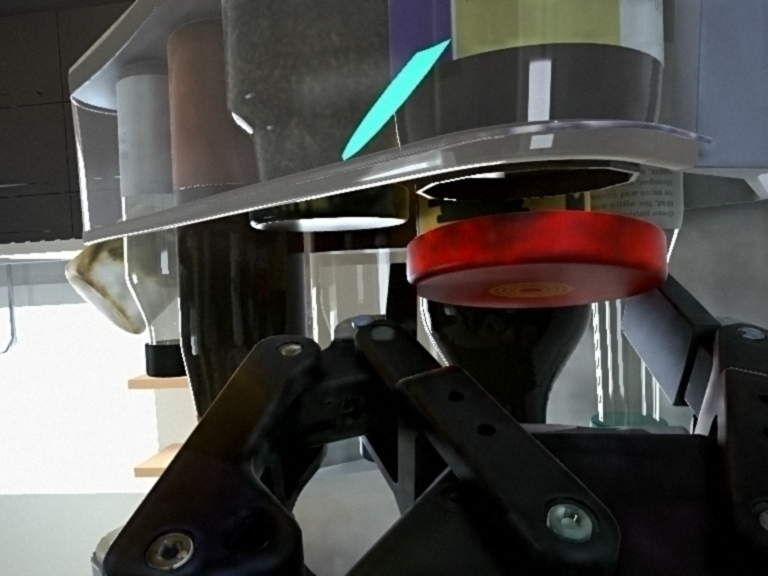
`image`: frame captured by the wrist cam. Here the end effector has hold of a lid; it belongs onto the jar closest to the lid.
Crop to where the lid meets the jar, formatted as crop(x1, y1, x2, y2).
crop(358, 0, 768, 410)
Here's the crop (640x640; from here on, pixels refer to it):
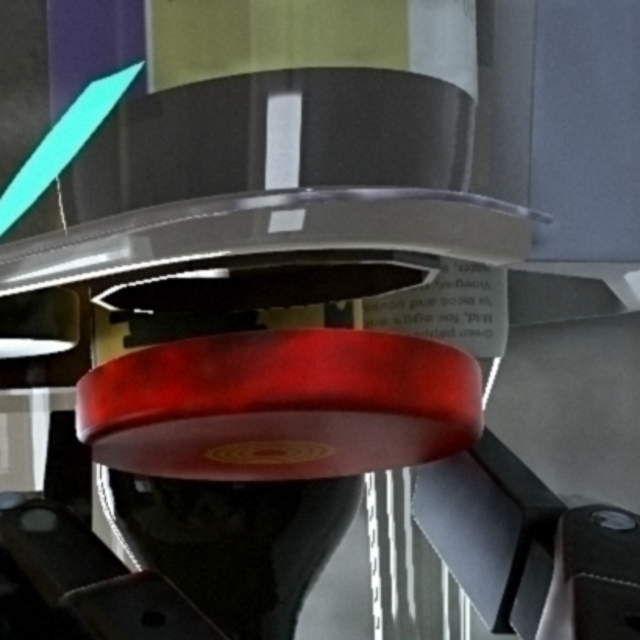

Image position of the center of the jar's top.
x=258, y=293

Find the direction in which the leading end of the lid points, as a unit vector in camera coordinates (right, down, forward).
[0.01, -0.98, 0.19]

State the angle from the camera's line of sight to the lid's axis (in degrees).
76°

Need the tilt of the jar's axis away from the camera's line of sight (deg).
83°

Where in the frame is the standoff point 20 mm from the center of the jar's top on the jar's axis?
x=263, y=410

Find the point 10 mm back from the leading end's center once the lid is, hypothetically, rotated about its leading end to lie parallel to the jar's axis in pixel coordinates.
x=269, y=448

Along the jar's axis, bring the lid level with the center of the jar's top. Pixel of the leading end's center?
x=263, y=289

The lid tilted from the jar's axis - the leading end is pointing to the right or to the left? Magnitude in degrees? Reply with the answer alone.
0°

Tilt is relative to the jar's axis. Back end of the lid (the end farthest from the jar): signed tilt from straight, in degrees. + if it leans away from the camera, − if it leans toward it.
-13°

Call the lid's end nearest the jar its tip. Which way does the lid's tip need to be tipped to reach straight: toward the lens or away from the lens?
Toward the lens, by 13°.

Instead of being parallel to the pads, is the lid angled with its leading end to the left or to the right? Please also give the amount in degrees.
0°

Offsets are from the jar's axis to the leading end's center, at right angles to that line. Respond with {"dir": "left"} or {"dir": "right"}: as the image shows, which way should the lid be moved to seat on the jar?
{"dir": "left"}

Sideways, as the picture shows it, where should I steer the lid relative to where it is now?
Further left

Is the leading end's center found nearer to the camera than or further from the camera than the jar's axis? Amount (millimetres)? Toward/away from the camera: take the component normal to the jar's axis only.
Hard to tell from this view: somewhere between 12.0 mm nearer and 2.0 mm nearer. I'd look again from closer, or from another side.

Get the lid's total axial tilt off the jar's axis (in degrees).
13°
